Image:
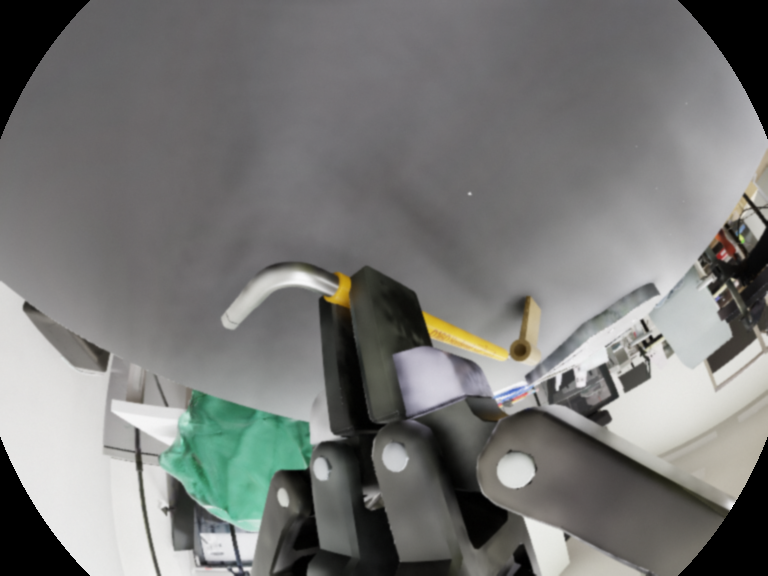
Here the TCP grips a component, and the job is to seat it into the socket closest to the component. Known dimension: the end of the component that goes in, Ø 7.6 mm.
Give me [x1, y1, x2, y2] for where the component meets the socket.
[460, 310, 560, 410]
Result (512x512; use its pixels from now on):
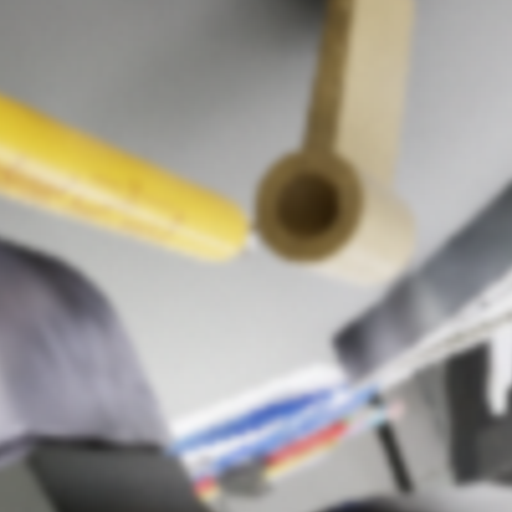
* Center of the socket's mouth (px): (307, 205)
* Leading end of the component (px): (245, 240)
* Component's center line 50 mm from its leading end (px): (98, 184)
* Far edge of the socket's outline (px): (278, 193)
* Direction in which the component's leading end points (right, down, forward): [0.65, 0.31, 0.69]
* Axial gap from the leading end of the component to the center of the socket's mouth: 8.3 mm
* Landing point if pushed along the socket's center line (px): (263, 246)
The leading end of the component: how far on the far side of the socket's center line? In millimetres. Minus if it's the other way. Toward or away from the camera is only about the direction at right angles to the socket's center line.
3.6
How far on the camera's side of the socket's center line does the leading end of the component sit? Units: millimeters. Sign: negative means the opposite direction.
-3.6
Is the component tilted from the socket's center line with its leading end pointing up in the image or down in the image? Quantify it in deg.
0°
